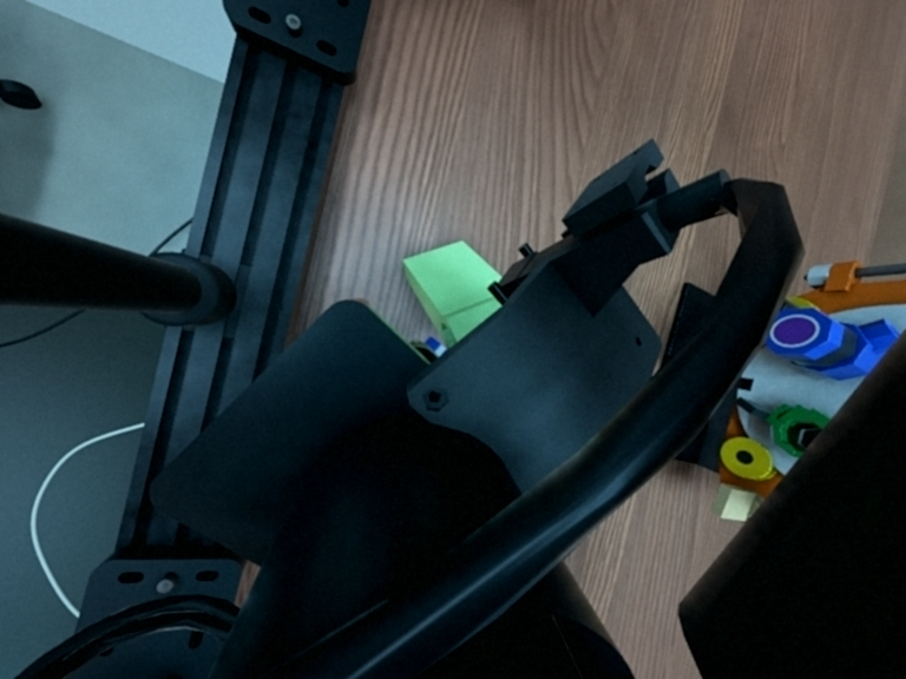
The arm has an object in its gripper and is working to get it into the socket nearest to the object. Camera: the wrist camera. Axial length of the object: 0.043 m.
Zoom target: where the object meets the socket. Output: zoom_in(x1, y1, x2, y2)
zoom_in(380, 260, 500, 380)
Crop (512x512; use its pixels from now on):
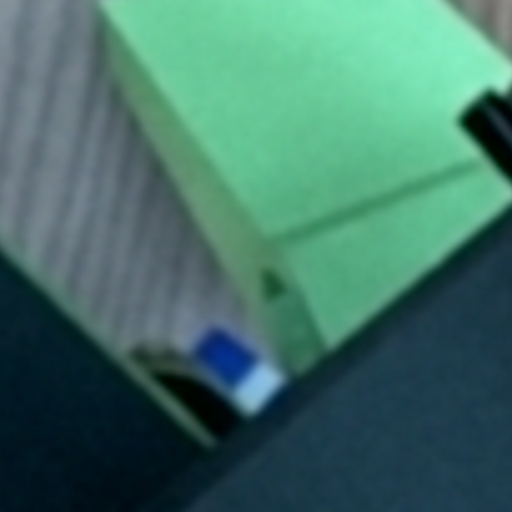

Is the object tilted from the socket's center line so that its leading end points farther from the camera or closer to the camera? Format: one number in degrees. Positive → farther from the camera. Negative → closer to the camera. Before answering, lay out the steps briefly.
If it were straight, the object would be seen about 78° from end-on
It's seen about 83° from end-on
Its tail end leans 83 - 78 = 5° farther from the camera, so its leading end points closer to the camera
Answer: -5

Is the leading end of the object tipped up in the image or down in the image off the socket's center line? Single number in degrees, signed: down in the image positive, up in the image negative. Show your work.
Leading end at [256, 365]
10 mm back along its center line: [211, 416]
If it were straight, that would be at [194, 391]
The difference has a component of 29.9 px down in the image
At about 6.97 px/mm, that's 29.9 / 6.97 = 4.3 mm
Its tail end leans asin(4.3 / 10) = 25° that way, so its leading end points up in the image
Answer: -25

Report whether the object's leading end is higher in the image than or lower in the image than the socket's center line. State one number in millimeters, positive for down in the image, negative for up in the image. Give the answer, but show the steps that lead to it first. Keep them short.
Leading end at [256, 365], socket at [289, 328]
Gap along the axis ≈ 5.4 mm
Pushed straight in, it lands at [289, 351]
Its miss has a component of 21.5 px down in the image
Scale that way ≈ 6.93 px/mm
Offset = 21.5 / 6.93 = 3.1 mm
Answer: 3.1

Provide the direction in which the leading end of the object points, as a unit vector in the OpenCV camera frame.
[0.65, -0.74, 0.17]

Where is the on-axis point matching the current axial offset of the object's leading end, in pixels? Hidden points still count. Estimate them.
[255, 342]

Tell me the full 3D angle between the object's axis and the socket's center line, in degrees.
26°
